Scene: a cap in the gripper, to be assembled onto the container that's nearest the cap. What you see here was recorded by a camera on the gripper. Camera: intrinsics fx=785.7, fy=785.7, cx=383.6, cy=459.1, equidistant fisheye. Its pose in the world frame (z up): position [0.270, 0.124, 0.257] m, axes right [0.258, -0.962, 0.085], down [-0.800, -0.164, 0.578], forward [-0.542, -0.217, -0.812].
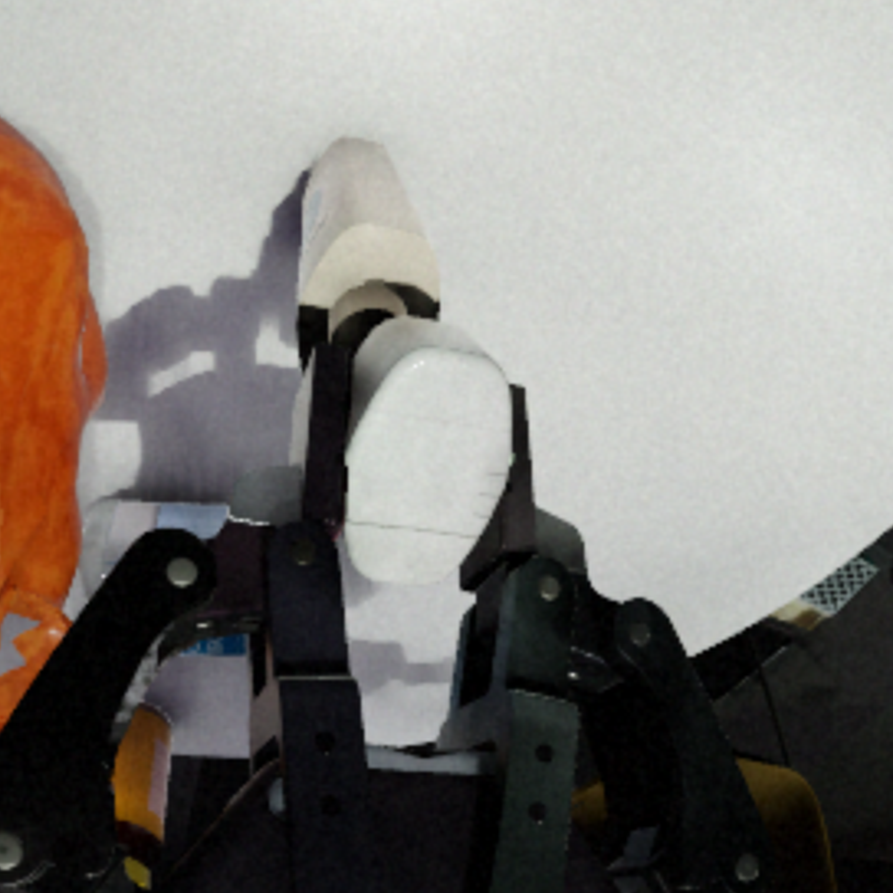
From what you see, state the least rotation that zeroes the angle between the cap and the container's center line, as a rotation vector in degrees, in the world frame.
[0, -12, 0]

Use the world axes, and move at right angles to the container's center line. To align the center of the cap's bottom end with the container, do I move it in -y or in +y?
+y

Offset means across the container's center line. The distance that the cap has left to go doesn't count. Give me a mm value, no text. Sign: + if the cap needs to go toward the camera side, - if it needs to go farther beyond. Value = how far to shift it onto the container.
10.3

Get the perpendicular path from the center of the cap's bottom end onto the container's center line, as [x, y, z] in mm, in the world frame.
[7.9, 7.7, 0.0]

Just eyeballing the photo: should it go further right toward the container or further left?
It should go further left.

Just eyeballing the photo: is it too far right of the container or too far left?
It's too far right.

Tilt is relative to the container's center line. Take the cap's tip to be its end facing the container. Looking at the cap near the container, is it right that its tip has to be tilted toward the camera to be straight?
Yes

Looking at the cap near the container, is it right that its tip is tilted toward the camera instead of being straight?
No

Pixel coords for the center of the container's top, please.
[372, 346]

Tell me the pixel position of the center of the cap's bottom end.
[405, 428]

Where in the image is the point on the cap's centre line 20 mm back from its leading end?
[424, 470]

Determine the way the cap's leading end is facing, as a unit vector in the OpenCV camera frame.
[-0.14, -0.40, 0.90]

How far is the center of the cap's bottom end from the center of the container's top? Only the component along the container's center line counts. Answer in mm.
17.7 mm

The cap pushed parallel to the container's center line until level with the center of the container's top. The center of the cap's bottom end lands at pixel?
[397, 384]
